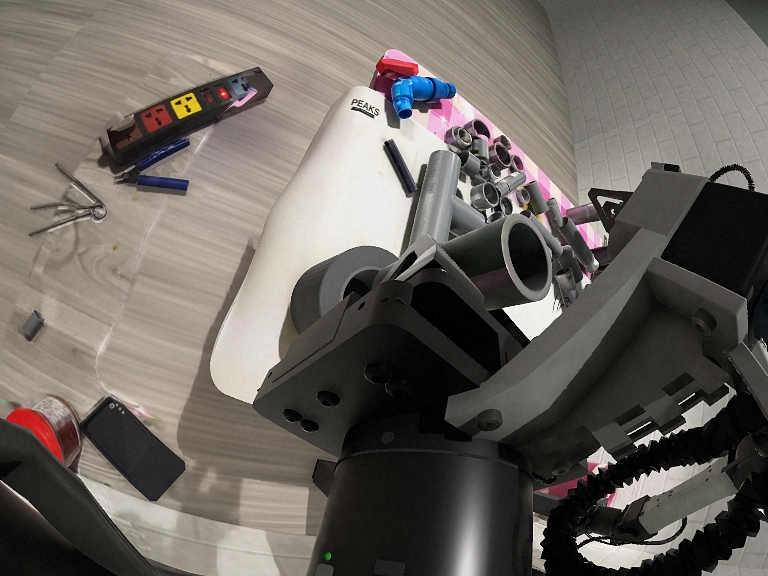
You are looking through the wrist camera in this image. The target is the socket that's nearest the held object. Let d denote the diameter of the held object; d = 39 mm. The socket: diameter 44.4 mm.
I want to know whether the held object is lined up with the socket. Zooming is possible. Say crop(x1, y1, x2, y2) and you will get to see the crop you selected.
crop(310, 180, 580, 450)
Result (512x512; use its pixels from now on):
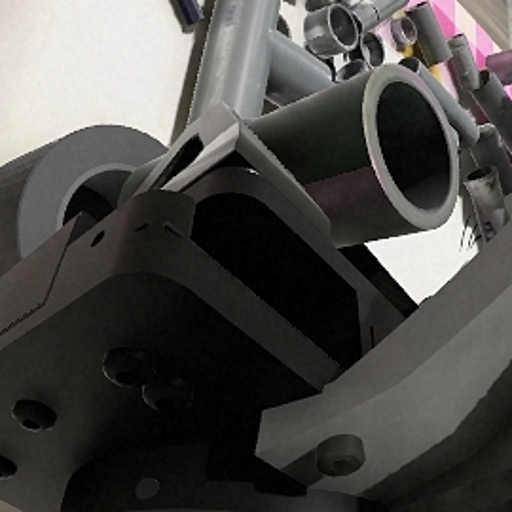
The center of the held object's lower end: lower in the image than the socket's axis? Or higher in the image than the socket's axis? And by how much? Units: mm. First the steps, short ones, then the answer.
Leading end at (171,220), socket at (121,233)
Gap along the axis ≈ 25.5 mm
Pushed straight in, it lands at (127,226)
Its miss has a component of 5.9 px toward the top of the picture
Scale that way ≈ 2.95 px/mm
Offset = 5.9 / 2.95 = 2.0 mm
Final answer: 2.0 mm higher
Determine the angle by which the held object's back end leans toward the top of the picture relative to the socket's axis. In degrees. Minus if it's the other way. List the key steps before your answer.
Leading end at (171,220)
50 mm back along its center line: (286,184)
If it were straight, that would be at (289,202)
The difference has a component of 17.6 px toward the top of the picture
At about 4.08 px/mm, that's 17.6 / 4.08 = 4.3 mm
Its back end leans asin(4.3 / 50) = 5° that way, so its leading end points toward the bottom of the picture
Final answer: 5
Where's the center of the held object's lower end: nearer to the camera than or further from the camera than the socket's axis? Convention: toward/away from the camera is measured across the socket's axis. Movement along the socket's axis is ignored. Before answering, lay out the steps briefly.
Leading end at (171,220), socket at (121,233)
Gap along the axis ≈ 25.5 mm
Pushed straight in, it lands at (127,226)
Its miss has a component of 7.1 px further from the camera
Scale that way ≈ 2.51 px/mm
Offset = 7.1 / 2.51 = 2.8 mm
Final answer: Further
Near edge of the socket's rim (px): (62,241)
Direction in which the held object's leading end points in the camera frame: [-0.53, 0.19, 0.83]
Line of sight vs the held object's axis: 36°
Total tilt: 5°
